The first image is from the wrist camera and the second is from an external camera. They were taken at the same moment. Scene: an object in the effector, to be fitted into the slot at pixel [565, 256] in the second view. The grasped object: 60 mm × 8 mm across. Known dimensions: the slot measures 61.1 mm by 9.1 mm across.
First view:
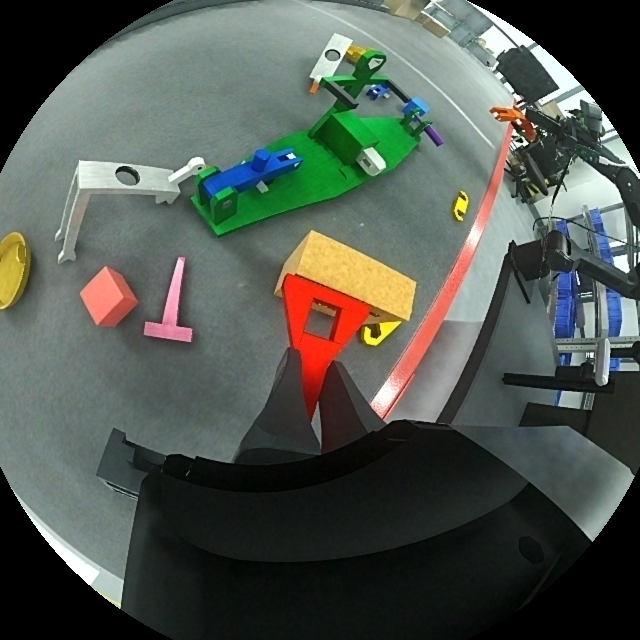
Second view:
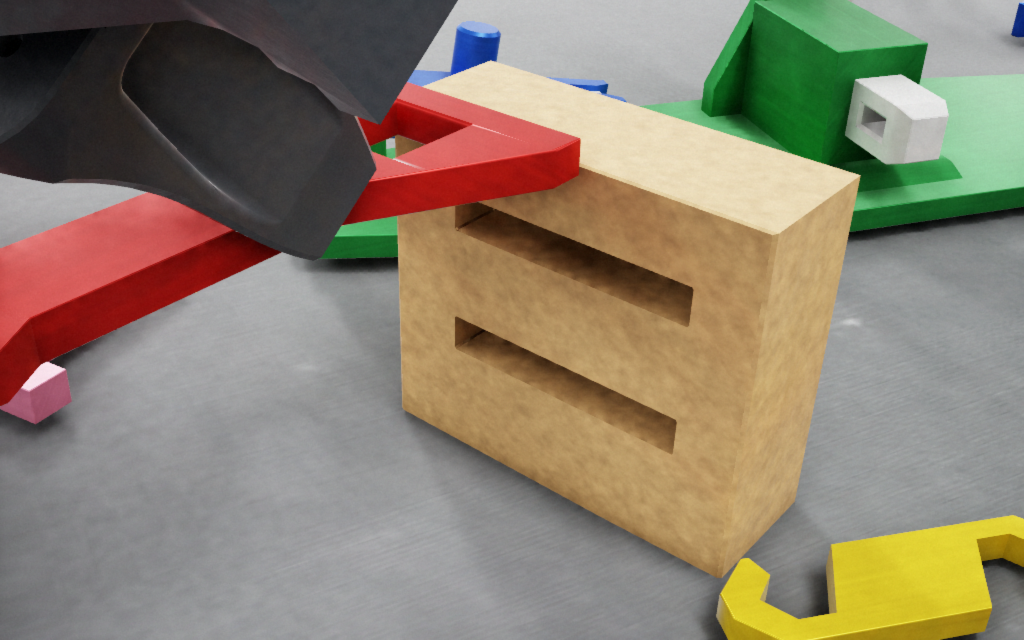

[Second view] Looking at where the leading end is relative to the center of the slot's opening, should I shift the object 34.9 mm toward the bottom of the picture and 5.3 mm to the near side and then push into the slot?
Yes. It's already straight, so go ahead.
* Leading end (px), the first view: (329, 290)
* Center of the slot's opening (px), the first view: (347, 303)
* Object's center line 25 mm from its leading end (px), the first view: (319, 327)
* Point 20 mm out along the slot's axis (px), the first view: (340, 328)
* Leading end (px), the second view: (463, 117)
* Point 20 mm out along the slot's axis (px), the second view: (503, 293)
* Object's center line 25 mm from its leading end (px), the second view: (376, 153)
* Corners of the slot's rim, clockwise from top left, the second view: (455, 193), (693, 287), (688, 328), (455, 229)
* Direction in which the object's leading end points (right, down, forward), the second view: [0.63, -0.39, 0.67]
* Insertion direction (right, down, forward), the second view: [0.63, -0.39, 0.66]
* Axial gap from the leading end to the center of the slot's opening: 3.4 mm
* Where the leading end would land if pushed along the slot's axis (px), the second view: (473, 113)
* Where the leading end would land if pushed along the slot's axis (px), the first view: (331, 286)
